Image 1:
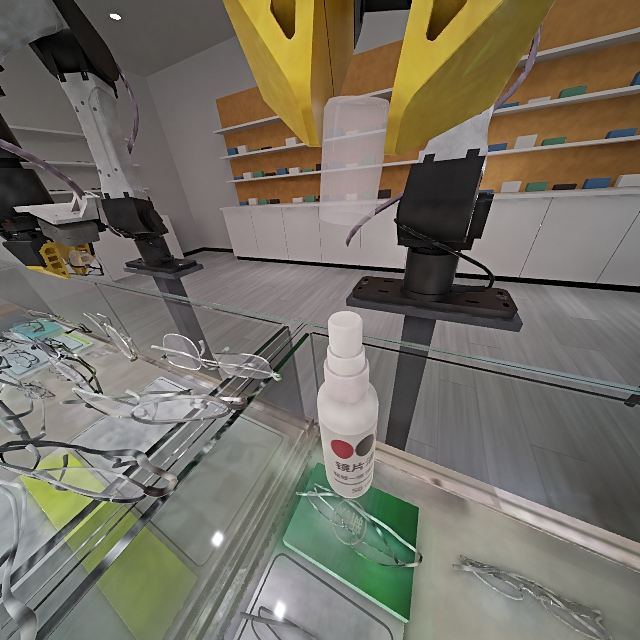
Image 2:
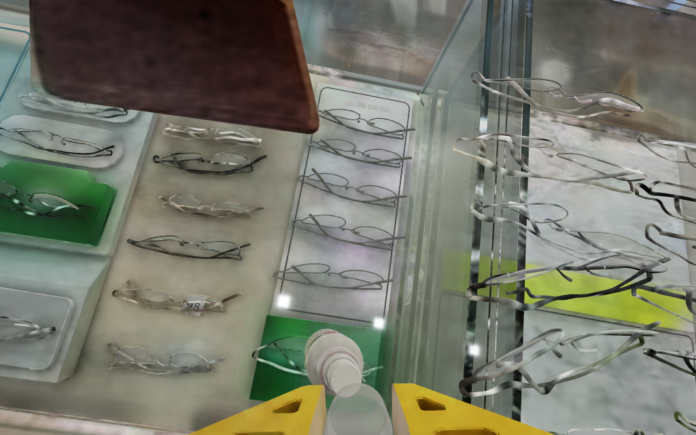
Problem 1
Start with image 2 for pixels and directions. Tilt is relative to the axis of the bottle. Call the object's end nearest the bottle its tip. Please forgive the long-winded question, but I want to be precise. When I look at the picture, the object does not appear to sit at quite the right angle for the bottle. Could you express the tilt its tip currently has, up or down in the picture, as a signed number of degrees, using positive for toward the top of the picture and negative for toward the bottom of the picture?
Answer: -4°

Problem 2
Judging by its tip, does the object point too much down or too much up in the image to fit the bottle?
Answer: down

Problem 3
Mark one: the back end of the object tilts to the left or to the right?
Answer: left

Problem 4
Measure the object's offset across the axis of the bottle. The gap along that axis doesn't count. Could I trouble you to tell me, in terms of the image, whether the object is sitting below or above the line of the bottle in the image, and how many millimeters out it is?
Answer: Below, 4 mm

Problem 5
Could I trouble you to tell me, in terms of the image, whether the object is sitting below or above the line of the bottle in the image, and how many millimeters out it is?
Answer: Below, 4 mm
